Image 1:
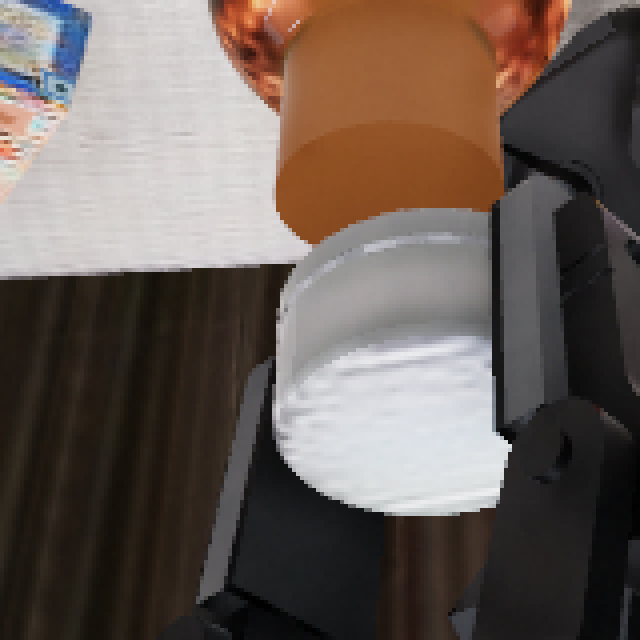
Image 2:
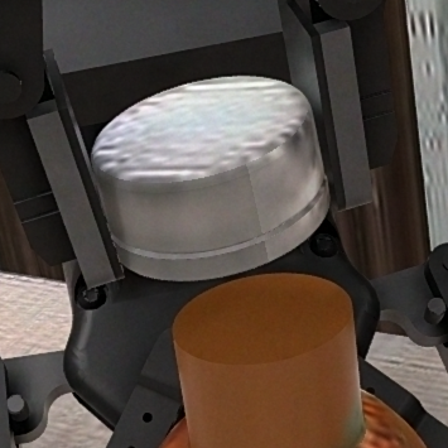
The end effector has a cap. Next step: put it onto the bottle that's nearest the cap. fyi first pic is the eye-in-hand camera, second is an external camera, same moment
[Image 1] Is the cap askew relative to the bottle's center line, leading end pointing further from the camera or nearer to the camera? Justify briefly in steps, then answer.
Leading end at [431, 312]
10 mm back along its center line: [434, 373]
If it were straight, that would be at [434, 378]
The difference has a component of 4.8 px nearer to the camera
At about 3.83 px/mm, that's 4.8 / 3.83 = 1.3 mm
Its tail end leans asin(1.3 / 10) = 7° that way, so its leading end points further from the camera
Answer: Further

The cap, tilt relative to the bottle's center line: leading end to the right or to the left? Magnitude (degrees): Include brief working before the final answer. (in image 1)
Leading end at [431, 312]
10 mm back along its center line: [434, 373]
If it were straight, that would be at [434, 378]
The difference has a component of 0.0 px to the right
At about 7.74 px/mm, that's 0.0 / 7.74 = 0.0 mm
Its tail end leans asin(0.0 / 10) = 0° that way
Answer: 0°

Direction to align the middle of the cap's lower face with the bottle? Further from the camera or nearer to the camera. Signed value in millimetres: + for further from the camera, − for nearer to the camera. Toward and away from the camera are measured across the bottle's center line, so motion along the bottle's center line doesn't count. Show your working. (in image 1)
Image 1: leading end at [431, 312], bottle at [390, 198]
Image 2: leading end at [220, 217], bottle at [261, 316]
Let g be the gap along the axis, d the offset away from image 1's camera, and s the offset to the right in image 1
s ≈ 5.4 mm
In image 1 it looks 15.5 mm out along the axis: 0.79 g + 0.62 d - 0.01 s = 15.5
In image 2 it looks -4.5 mm across the axis (right is positive): 0.59 d - 0.81 s = -4.5
Solving: g = 19.9 mm, d = -0.2 mm
Answer: 0.2
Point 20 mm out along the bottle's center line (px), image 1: [391, 314]
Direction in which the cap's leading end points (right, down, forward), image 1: [-0.07, -0.65, 0.75]
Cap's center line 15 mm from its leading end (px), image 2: [201, 145]
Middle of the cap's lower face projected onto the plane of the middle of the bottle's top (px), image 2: [236, 312]
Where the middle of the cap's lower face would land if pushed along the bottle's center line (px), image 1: [427, 196]

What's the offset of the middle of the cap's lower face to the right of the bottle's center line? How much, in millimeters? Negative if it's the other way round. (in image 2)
-4.5
